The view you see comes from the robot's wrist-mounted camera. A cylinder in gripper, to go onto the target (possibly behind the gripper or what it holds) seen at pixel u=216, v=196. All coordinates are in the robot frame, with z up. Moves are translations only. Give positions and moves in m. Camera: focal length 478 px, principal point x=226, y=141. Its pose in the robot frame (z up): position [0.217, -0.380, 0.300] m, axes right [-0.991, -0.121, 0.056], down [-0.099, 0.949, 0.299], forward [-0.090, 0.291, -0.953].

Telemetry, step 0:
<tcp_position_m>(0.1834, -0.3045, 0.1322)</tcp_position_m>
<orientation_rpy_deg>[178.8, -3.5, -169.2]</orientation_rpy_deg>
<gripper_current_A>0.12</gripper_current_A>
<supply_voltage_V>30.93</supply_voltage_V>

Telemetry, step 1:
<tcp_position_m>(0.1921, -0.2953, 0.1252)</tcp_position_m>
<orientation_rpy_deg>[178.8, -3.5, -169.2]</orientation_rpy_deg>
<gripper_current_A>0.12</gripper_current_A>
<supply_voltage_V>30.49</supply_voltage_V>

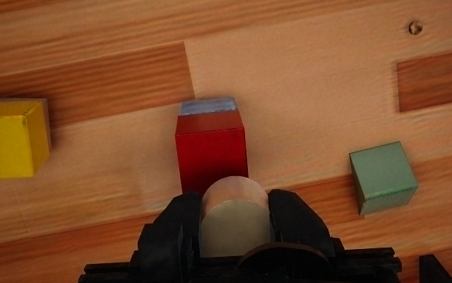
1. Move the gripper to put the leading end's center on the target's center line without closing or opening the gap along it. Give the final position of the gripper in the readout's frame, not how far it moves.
(0.1998, -0.2966, 0.1252)
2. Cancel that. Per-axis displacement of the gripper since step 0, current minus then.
(0.0087, 0.0092, -0.0070)
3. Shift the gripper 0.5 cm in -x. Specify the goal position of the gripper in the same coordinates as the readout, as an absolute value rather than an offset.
(0.1871, -0.2953, 0.1252)
